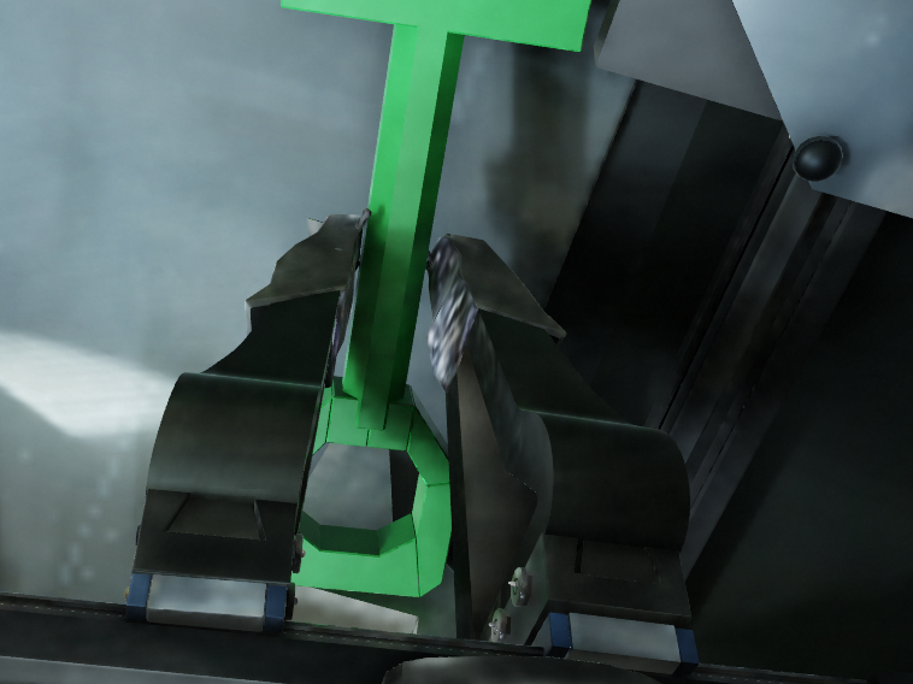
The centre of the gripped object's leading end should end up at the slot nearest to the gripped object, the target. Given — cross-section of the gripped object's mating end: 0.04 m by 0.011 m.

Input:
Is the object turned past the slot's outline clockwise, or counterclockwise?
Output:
counterclockwise
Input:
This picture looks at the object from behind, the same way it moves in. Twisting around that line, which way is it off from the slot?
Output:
Counterclockwise.
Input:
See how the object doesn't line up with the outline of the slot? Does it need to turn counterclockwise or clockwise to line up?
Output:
clockwise
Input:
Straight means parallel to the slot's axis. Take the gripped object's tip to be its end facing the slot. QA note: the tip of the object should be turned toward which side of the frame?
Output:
Left
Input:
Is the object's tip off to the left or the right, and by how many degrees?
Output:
The right, 6.9°
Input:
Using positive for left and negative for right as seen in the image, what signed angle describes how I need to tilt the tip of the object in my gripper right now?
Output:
6.9°
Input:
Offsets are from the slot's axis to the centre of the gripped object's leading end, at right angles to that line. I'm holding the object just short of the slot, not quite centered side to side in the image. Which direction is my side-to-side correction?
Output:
Leftward.
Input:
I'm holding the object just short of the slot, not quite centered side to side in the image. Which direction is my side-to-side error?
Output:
Rightward.
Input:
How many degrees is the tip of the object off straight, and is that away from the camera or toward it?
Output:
12.9°, toward the camera
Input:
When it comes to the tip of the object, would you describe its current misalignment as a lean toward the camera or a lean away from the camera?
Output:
Toward
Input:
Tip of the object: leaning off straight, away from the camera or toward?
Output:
Toward
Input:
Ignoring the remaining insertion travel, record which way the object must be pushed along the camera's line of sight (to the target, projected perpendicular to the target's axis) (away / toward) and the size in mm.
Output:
Toward, 7.4 mm
